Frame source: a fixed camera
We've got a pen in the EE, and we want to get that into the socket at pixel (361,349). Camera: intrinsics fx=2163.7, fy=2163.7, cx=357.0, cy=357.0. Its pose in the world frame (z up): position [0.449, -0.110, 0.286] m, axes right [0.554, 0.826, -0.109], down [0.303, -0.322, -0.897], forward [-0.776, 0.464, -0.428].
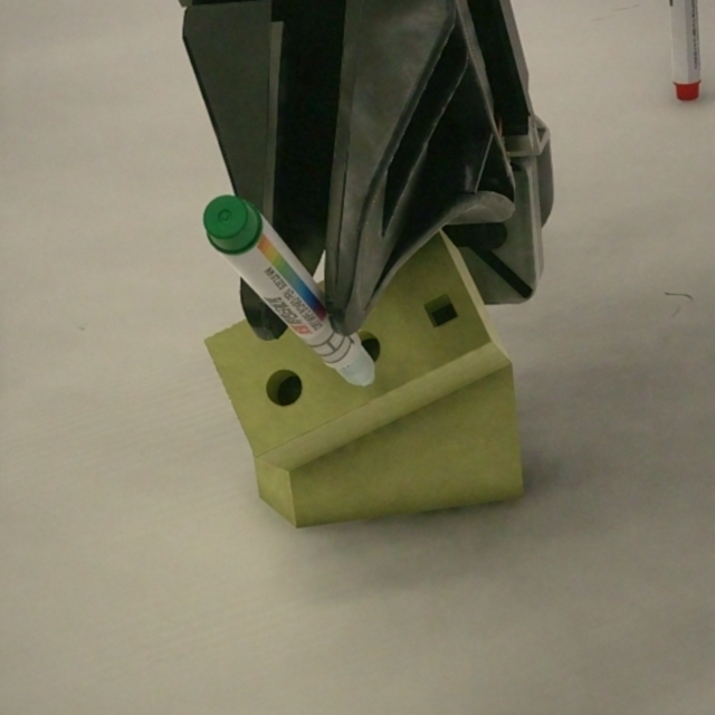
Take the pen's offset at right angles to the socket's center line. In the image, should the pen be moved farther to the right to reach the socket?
No
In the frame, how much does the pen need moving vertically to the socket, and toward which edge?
8.2 mm, toward the top edge
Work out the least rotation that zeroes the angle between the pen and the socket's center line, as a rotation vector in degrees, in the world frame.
[4, 4, 0]
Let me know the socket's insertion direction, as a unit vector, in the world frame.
[-0.59, 0.57, -0.57]
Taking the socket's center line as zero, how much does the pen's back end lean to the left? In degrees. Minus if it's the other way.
0
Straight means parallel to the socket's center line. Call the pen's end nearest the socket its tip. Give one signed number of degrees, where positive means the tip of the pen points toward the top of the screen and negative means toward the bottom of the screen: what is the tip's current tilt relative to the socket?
-6
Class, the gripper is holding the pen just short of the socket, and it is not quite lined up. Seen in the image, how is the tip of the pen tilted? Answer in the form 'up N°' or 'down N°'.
down 6°
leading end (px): (369, 381)
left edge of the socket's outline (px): (343, 349)
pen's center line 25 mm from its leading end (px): (347, 356)
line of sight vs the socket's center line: 15°
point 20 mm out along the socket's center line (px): (345, 336)
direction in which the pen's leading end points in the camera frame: [0.21, 0.24, 0.95]
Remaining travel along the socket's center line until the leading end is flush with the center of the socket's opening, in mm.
Can't tell exactly from nearly end-on: about 0 to 18 mm. A look from the side would settle it.
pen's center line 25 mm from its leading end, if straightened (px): (347, 366)
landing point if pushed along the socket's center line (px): (370, 382)
